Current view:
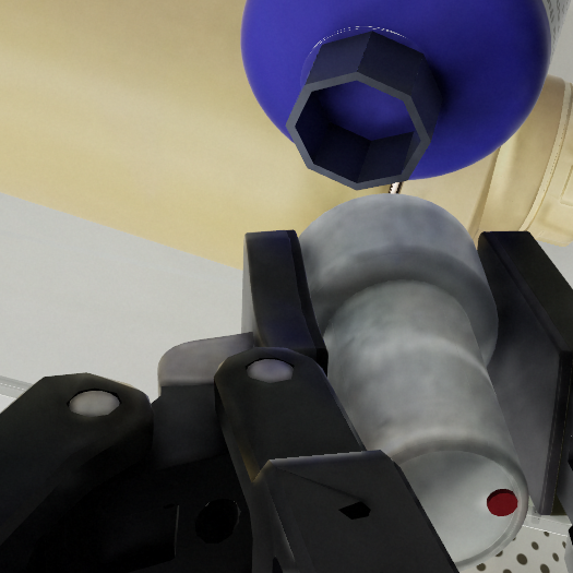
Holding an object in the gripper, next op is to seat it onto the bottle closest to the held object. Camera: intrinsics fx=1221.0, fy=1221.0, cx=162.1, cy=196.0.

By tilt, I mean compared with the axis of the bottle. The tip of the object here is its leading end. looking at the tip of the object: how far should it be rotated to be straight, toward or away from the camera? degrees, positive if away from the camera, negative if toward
-17°
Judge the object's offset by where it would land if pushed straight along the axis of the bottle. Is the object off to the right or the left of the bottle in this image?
The right
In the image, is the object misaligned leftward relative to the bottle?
No
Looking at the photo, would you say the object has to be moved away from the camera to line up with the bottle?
No
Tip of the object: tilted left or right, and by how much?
Left by 17°
